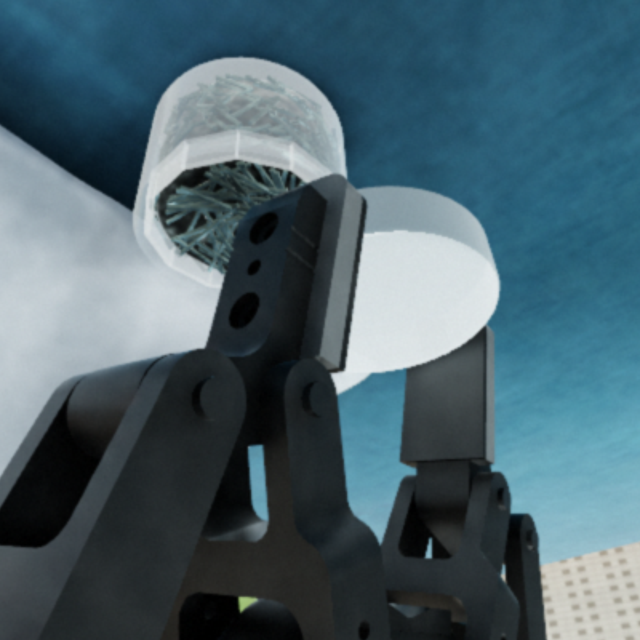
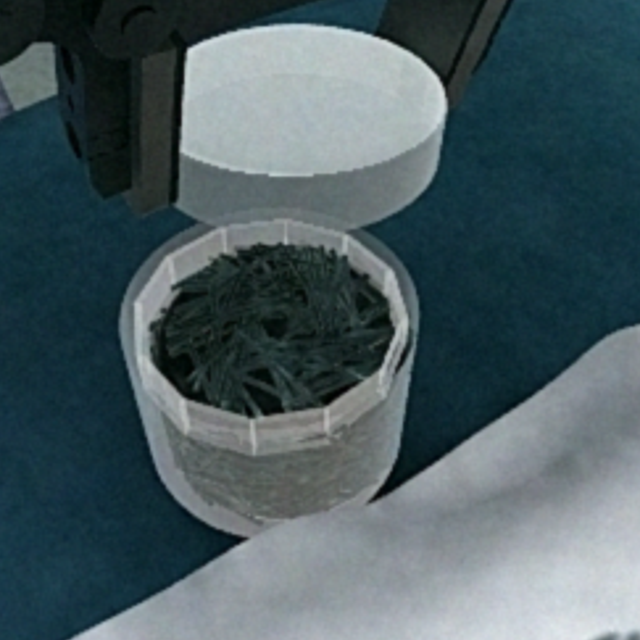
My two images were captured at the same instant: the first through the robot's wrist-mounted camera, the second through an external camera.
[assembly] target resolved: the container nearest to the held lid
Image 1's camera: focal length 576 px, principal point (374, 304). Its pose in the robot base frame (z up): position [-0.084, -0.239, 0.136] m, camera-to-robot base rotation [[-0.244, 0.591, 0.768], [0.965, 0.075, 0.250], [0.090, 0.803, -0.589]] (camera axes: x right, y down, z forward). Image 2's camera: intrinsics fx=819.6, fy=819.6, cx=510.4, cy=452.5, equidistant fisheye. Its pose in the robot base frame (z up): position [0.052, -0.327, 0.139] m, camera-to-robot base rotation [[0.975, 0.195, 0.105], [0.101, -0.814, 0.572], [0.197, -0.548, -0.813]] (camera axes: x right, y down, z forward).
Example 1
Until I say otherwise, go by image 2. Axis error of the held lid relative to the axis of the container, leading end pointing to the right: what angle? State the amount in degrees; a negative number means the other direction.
-0.2
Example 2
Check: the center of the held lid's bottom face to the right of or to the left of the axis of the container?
right
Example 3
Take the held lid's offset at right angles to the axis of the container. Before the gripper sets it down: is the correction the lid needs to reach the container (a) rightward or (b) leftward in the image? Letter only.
b
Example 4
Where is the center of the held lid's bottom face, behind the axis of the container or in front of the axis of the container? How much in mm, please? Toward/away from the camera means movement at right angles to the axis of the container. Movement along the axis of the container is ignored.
behind, 30.3 mm
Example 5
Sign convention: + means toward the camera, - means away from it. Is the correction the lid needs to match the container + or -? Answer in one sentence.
The correction is +.
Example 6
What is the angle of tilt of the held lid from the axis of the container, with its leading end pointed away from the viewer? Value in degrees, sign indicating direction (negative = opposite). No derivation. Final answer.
-1.5
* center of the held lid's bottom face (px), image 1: (375, 272)
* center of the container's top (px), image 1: (246, 233)
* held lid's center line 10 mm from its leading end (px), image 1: (380, 306)
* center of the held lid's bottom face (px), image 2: (293, 143)
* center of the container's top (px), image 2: (269, 310)
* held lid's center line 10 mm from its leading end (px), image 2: (295, 97)
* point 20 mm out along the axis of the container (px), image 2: (266, 220)
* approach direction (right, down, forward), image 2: [-0.20, 0.55, 0.81]
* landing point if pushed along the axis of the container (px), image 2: (292, 196)
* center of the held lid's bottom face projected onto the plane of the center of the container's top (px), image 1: (370, 233)
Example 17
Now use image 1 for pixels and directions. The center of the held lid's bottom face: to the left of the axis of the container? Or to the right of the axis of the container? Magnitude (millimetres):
right, 30.6 mm
